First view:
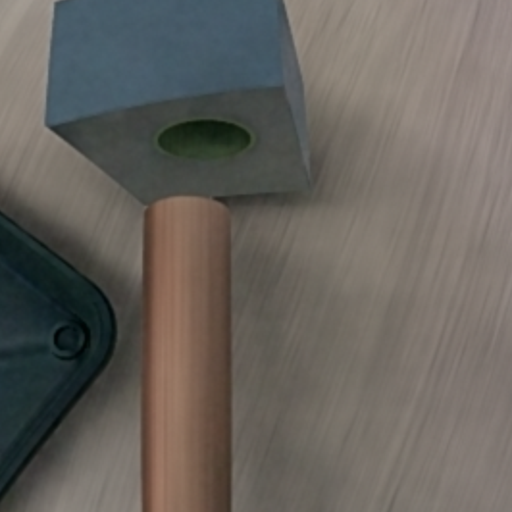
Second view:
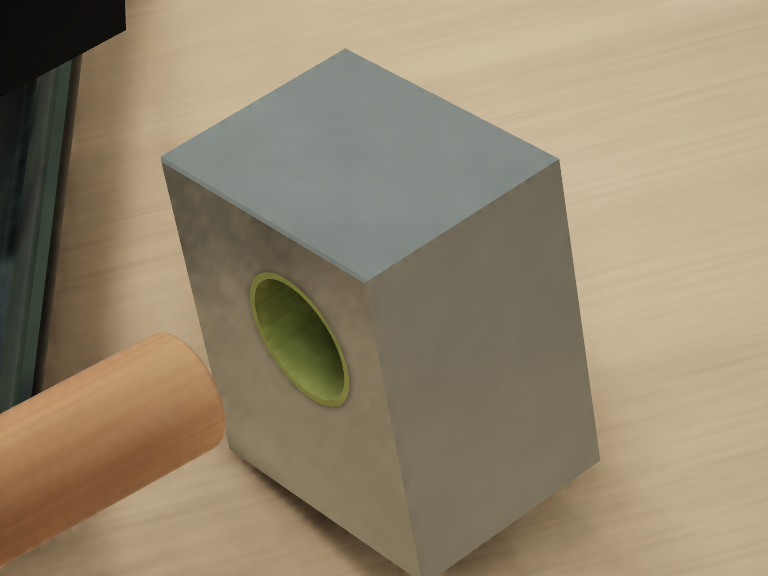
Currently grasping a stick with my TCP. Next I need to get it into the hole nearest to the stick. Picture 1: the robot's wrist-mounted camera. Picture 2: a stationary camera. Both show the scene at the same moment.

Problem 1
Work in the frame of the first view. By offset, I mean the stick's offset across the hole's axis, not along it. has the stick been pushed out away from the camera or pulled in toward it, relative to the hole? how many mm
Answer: pushed out away from the camera, 1.7 mm
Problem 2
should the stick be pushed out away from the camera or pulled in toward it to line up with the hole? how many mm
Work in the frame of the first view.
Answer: pulled in toward the camera, 1.7 mm
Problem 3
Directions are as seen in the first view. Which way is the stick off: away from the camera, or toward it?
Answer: away
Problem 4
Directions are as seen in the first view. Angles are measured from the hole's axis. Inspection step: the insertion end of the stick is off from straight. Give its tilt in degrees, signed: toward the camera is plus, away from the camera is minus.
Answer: -5°
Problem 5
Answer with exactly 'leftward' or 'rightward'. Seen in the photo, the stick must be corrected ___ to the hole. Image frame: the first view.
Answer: rightward
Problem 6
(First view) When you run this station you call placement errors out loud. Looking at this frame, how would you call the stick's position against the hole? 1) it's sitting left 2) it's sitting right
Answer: 1
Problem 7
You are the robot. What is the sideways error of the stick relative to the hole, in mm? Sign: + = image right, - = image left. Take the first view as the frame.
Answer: -5.0 mm
